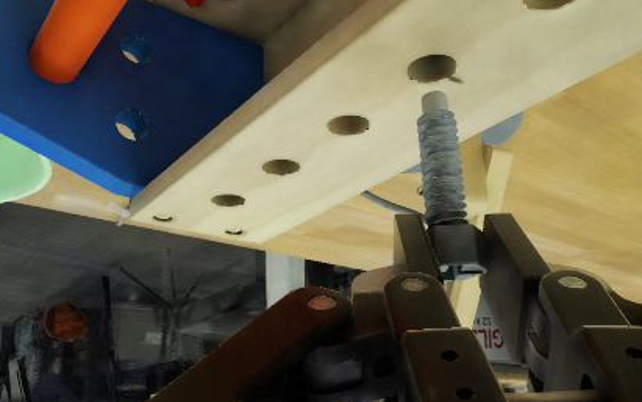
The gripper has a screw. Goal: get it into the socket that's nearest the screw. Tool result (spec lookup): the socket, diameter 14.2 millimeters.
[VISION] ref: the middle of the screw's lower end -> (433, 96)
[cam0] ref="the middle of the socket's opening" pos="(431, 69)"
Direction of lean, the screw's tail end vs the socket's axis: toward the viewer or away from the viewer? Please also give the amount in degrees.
Away, 1°

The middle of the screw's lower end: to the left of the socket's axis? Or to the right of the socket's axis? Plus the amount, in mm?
0 mm

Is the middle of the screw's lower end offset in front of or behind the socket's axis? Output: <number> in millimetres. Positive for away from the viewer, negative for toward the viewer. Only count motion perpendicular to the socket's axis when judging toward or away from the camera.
-2

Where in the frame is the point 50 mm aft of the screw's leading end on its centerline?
(451, 268)

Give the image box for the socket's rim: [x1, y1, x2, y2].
[407, 54, 457, 83]

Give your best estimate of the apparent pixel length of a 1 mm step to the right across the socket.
3.5

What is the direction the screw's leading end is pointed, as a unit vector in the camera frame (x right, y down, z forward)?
[-0.04, -0.95, 0.31]

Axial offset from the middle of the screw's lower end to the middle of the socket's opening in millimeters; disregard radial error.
10 mm

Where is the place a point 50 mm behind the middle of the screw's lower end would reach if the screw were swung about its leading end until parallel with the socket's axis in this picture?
(451, 267)

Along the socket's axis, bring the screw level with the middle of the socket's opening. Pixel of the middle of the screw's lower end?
(430, 65)
